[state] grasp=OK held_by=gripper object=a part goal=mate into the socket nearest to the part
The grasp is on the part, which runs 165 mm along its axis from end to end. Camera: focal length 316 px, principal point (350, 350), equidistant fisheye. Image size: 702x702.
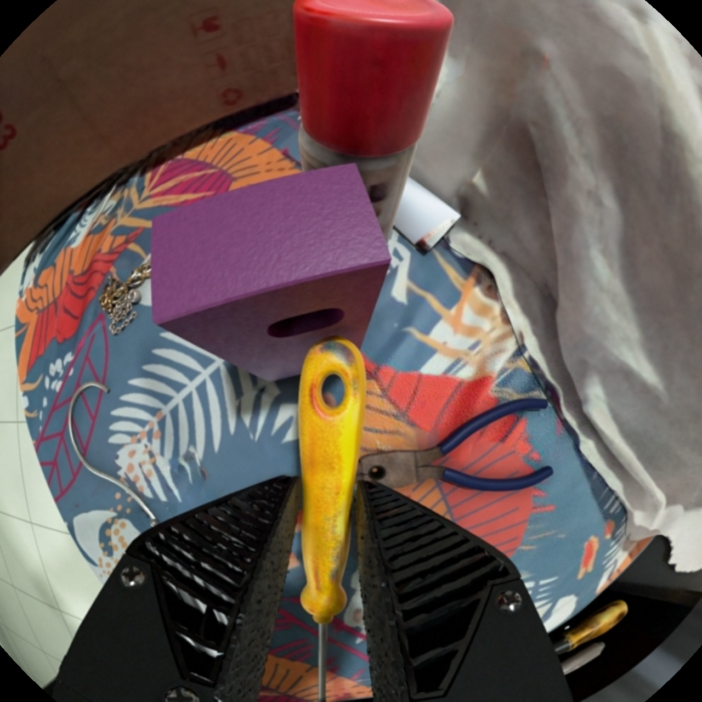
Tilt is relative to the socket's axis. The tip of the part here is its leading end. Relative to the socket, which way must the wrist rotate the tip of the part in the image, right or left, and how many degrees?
Left, 18 degrees

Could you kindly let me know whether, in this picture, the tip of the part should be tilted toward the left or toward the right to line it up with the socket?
The tip should be tilted toward the left.

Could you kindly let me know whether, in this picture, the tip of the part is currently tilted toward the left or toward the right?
The tip is tilted toward the right.

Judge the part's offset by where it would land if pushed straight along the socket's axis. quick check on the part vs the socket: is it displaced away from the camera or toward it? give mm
away from the camera, 12 mm

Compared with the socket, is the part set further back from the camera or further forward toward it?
Further back

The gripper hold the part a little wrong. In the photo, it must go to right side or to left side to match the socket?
Left side

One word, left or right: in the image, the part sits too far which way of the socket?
right

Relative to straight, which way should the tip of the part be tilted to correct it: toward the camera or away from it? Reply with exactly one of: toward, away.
away

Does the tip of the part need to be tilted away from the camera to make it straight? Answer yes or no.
yes
